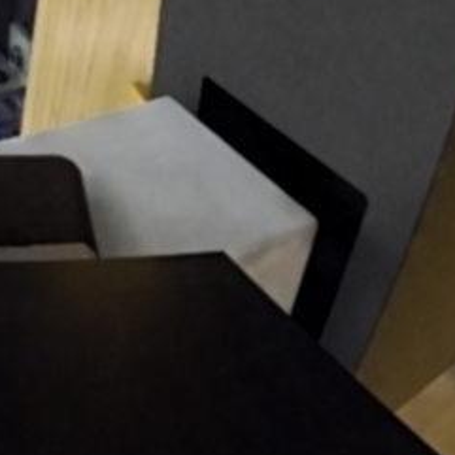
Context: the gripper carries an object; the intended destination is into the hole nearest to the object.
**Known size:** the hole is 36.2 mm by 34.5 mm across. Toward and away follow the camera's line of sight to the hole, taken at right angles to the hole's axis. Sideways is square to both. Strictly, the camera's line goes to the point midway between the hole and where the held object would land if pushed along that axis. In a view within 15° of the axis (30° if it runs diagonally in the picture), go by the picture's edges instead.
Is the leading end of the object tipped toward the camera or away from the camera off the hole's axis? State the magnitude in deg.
0 degrees
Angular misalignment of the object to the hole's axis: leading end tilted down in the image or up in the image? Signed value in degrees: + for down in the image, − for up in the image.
0
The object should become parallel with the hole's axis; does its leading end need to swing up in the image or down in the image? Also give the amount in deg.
0 degrees
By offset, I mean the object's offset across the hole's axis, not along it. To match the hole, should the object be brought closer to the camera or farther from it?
Closer
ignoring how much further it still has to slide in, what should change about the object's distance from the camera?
make it closer
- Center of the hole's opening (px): (258,219)
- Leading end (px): (221,234)
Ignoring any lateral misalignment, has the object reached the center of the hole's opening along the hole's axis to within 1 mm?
No
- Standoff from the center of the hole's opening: 5 mm
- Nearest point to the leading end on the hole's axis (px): (236,229)
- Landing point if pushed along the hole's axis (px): (242,225)
